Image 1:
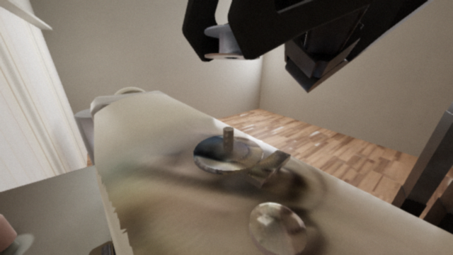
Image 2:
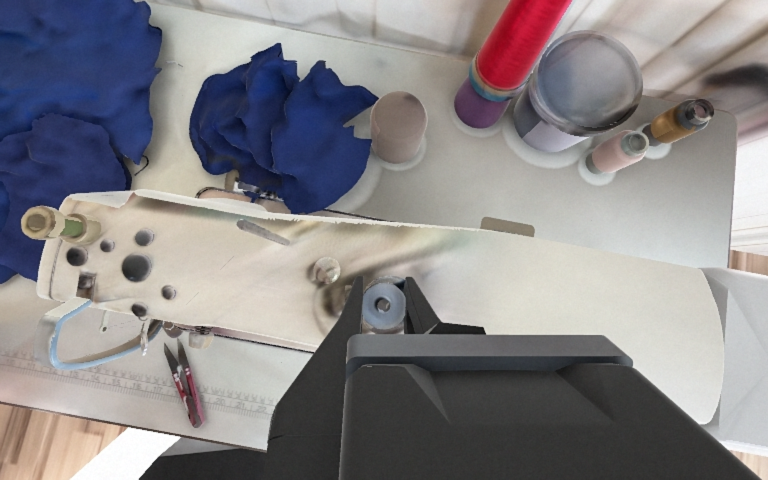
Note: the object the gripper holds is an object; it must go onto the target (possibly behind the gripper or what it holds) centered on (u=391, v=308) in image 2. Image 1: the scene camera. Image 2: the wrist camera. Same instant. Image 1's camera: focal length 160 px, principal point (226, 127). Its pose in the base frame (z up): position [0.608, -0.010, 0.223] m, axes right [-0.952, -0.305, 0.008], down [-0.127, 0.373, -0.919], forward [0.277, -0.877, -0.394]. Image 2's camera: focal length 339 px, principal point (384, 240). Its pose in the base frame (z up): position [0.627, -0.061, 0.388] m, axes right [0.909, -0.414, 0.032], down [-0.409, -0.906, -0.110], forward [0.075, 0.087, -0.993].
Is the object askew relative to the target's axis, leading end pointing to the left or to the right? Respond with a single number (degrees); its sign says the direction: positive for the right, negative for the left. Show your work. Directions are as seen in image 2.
Leading end at (382, 303)
10 mm back along its center line: (384, 306)
If it were straight, that would be at (383, 305)
The difference has a component of 0.8 px to the right
At about 2.22 px/mm, that's 0.8 / 2.22 = 0.4 mm
Its back end leans asin(0.4 / 10) = 2° that way, so its leading end points to the left
Final answer: -2

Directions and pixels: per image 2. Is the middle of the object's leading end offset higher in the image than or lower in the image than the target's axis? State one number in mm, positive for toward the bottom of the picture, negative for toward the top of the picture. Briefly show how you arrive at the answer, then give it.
Leading end at (382, 303), target at (391, 308)
Gap along the axis ≈ 33.2 mm
Pushed straight on, it lands at (381, 299)
Its miss has a component of 9.4 px toward the top of the picture
Scale that way ≈ 1.76 px/mm
Offset = 9.4 / 1.76 = 5.3 mm
Final answer: -5.3

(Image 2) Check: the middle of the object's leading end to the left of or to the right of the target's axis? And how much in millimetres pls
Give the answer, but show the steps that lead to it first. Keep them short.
Leading end at (382, 303), target at (391, 308)
Gap along the axis ≈ 33.2 mm
Pushed straight on, it lands at (381, 299)
Its miss has a component of 10.4 px to the left
Scale that way ≈ 1.74 px/mm
Offset = 10.4 / 1.74 = 6.0 mm
Final answer: Left, 6.0 mm
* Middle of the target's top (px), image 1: (228, 128)
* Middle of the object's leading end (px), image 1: (232, 58)
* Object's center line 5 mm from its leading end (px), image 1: (232, 43)
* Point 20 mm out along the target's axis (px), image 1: (229, 89)
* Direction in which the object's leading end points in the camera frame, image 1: [-0.02, 0.94, 0.33]
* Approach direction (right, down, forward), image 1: [-0.01, 0.92, 0.39]
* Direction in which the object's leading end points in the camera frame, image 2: [-0.07, 0.05, 1.00]
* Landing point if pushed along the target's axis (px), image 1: (230, 135)

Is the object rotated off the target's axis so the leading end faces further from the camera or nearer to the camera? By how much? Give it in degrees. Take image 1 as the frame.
Nearer, 4 degrees

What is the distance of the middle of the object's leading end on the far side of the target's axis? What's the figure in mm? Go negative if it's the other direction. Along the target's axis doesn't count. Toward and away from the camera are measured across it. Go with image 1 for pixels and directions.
-7.9
